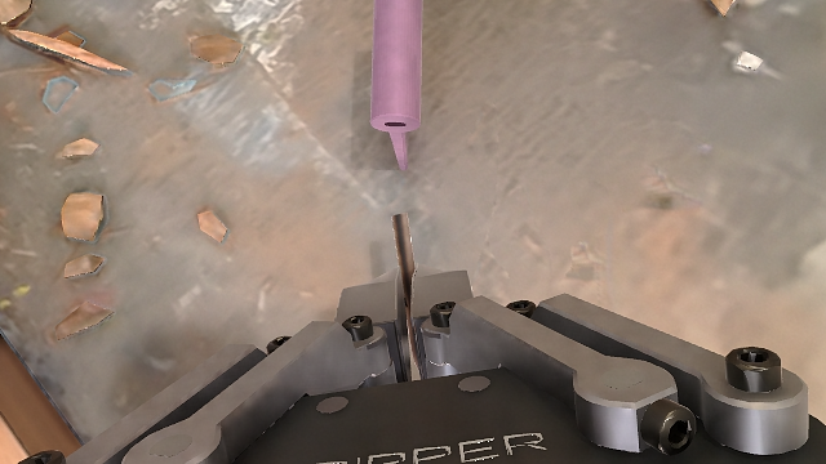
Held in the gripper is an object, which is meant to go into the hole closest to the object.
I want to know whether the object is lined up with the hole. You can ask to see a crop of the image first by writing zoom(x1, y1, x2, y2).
zoom(300, 60, 540, 300)
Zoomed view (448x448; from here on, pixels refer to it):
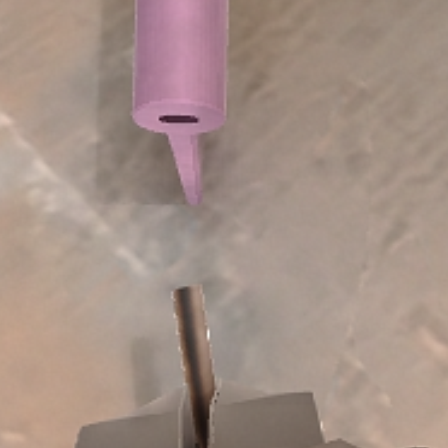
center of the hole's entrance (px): [179, 119]
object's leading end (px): [186, 287]
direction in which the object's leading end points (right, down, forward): [-0.16, -0.97, 0.20]
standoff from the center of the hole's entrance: 26.4 mm
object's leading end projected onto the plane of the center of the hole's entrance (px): [190, 119]
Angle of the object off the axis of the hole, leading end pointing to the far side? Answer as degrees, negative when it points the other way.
2
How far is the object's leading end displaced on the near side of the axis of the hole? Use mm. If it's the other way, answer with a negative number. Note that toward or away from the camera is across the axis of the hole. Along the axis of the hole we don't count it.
0.0
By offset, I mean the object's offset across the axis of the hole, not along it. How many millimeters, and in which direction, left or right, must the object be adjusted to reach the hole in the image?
1.7 mm, left
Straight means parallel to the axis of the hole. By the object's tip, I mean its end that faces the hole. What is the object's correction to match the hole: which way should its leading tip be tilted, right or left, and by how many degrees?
Right, 10 degrees
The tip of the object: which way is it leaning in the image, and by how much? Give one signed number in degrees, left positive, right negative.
10°
